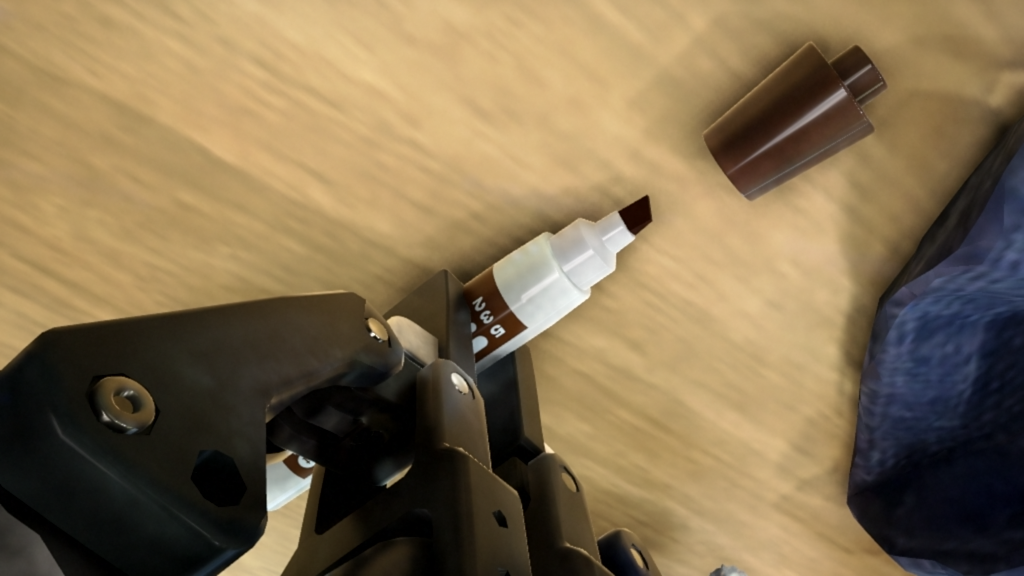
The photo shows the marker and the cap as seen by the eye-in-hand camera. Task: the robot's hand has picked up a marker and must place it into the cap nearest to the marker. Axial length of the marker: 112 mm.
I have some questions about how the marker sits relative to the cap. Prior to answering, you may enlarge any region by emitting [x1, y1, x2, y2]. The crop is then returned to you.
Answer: [510, 60, 810, 360]
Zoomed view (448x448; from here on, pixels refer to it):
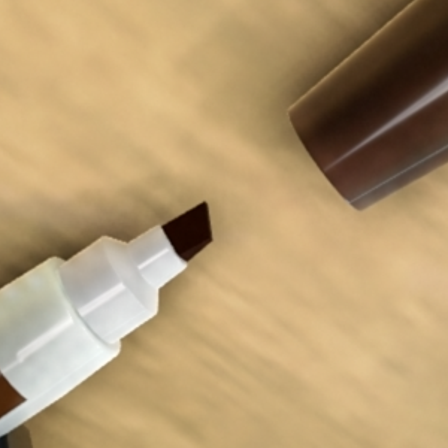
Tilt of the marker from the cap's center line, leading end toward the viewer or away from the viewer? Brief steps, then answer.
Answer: Leading end at (213, 213)
30 mm back along its center line: (29, 339)
If it were straight, that would be at (39, 337)
The difference has a component of 9.6 px toward the viewer
At about 2.9 px/mm, that's 9.6 / 2.9 = 3.3 mm
Its rear end leans asin(3.3 / 30) = 6° that way, so its leading end points away from the viewer
So: away
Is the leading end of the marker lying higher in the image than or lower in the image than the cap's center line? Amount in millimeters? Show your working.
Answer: Leading end at (213, 213), cap at (324, 160)
Gap along the axis ≈ 15.2 mm
Pushed straight in, it lands at (313, 141)
Its miss has a component of 21.9 px toward the top of the picture
Scale that way ≈ 8.17 px/mm
Offset = 21.9 / 8.17 = 2.7 mm
So: 2.7 mm higher
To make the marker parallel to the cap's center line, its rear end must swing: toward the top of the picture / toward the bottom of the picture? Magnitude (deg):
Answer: 1° down
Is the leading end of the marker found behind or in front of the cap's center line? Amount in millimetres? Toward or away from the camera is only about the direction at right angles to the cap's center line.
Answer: 1.9 mm behind
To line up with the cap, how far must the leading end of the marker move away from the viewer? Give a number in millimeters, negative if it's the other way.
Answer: -1.9
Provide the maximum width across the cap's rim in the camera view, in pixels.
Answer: 114
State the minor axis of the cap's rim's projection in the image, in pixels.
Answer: 16
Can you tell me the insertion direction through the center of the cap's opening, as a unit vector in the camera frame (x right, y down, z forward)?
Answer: [0.73, -0.53, -0.42]
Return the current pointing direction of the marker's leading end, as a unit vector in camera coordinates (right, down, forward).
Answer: [0.78, -0.54, -0.32]
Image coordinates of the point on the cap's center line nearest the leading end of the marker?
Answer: (222, 232)
